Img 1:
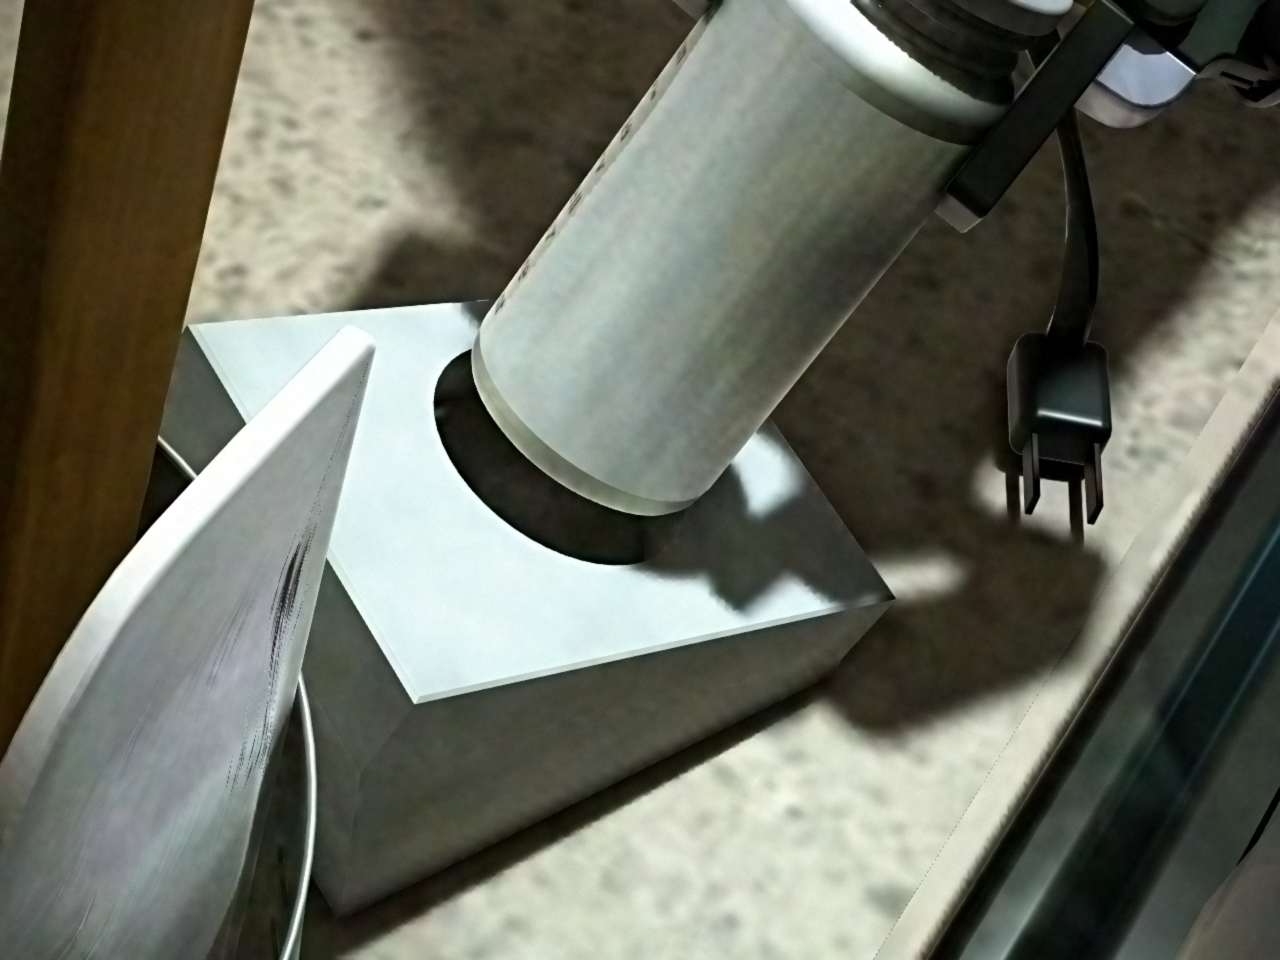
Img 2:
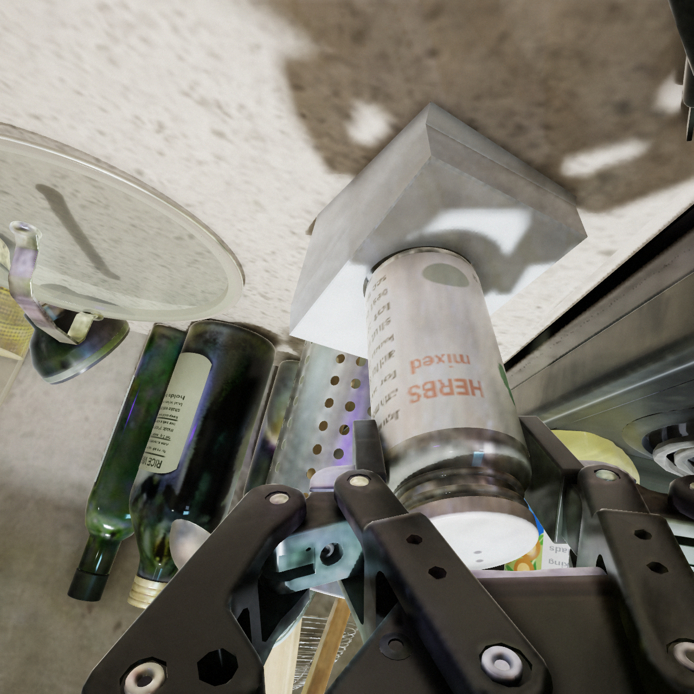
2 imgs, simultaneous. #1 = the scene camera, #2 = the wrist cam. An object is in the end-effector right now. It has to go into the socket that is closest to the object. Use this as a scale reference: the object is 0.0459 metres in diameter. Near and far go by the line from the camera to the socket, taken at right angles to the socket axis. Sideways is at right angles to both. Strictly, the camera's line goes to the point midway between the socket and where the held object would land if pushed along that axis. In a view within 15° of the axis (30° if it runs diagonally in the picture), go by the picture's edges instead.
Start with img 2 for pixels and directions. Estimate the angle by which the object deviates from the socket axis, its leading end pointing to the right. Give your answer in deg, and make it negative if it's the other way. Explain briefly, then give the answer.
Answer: Leading end at (420, 288)
50 mm back along its center line: (437, 385)
If it were straight, that would be at (434, 396)
The difference has a component of 3.6 px to the right
At about 2.93 px/mm, that's 3.6 / 2.93 = 1.2 mm
Its rear end leans asin(1.2 / 50) = 1° that way, so its leading end points to the left
Final answer: -1

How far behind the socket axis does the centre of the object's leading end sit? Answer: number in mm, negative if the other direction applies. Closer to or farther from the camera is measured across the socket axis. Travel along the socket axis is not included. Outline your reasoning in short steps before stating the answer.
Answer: Img 2: leading end at (420, 288), socket at (419, 287)
Img 1: leading end at (581, 424), socket at (561, 451)
Let g be the gap along the axis, d the offset away from img 2's camera, and s the offset to the right in img 2
s ≈ 0.5 mm
In img 2 it looks 0.5 mm out along the axis: 0.75 g + 0.66 d = 0.5
In img 1 it looks 5.5 mm out along the axis: 0.8 g - 0.59 d + 0.1 s = 5.5
Solving: g = 4.0 mm, d = -3.8 mm
Final answer: -3.8

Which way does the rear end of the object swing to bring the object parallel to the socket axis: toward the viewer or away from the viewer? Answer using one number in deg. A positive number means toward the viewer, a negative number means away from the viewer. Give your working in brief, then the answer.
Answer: If it were straight, the object would be seen about 49° from end-on
It's seen about 42° from end-on
Its rear end leans 49 - 42 = 7° toward the viewer, so its leading end points away from the viewer
Final answer: -7

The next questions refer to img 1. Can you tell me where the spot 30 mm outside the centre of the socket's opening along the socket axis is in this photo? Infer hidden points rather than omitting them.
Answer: (654, 330)

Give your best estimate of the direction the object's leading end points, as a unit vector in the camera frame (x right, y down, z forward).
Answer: [-0.54, 0.69, 0.49]

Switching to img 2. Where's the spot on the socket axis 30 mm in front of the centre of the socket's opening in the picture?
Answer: (427, 346)

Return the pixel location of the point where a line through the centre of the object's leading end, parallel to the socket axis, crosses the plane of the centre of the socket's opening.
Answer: (419, 281)

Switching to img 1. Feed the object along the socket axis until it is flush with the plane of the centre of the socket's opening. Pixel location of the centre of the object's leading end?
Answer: (569, 440)
